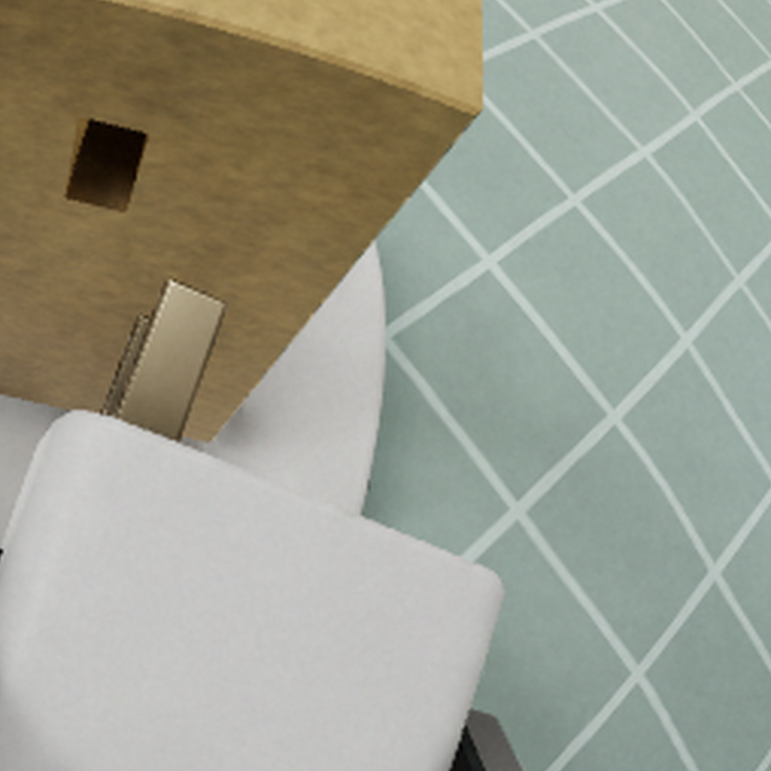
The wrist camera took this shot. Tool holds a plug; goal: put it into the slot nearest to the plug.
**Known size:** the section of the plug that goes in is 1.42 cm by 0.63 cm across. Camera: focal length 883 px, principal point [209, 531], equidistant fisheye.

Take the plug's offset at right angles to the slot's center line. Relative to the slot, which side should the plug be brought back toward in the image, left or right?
Left
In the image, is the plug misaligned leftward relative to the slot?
No
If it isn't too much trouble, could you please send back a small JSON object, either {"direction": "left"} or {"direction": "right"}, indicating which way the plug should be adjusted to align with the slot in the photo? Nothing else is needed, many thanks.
{"direction": "left"}
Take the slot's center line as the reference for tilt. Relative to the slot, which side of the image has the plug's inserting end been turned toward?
Right
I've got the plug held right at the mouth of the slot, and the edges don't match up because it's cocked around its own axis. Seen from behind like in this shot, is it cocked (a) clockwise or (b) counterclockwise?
a
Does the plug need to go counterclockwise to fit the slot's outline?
Yes
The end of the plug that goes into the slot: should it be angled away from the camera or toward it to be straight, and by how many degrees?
Away from the camera, 8°
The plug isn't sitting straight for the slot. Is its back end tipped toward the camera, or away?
Away
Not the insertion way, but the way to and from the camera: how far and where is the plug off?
2.4 mm too far from the camera
